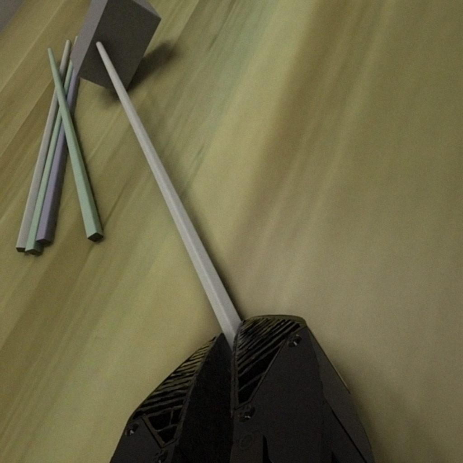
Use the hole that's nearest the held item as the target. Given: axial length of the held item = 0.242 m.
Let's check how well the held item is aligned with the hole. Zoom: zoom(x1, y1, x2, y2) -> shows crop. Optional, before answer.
zoom(50, 0, 150, 100)
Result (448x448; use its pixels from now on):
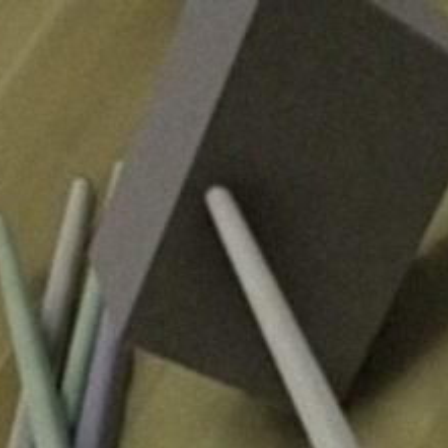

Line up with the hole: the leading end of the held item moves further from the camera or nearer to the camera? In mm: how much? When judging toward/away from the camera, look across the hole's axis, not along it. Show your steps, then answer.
Leading end at (217, 195), hole at (223, 212)
Gap along the axis ≈ 1.4 mm
Pushed straight in, it lands at (216, 192)
Its miss has a component of 22.1 px nearer to the camera
Scale that way ≈ 6.86 px/mm
Offset = 22.1 / 6.86 = 3.2 mm
So: further, 3.2 mm

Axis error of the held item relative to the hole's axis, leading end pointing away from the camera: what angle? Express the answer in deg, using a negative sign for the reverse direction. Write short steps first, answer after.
If it were straight, the held item would be seen about 23° from end-on
It's seen about 32° from end-on
Its back end leans 32 - 23 = 9° further from the camera, so its leading end points nearer to the camera
So: -9

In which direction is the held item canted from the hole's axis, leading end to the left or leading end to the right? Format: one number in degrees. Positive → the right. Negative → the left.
0
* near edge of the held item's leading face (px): (212, 184)
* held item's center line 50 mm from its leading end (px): (312, 396)
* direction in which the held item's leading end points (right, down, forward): [-0.43, -0.80, 0.42]
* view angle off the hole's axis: 24 degrees
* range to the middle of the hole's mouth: 29.7 cm
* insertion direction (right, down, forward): [-0.41, -0.73, 0.55]
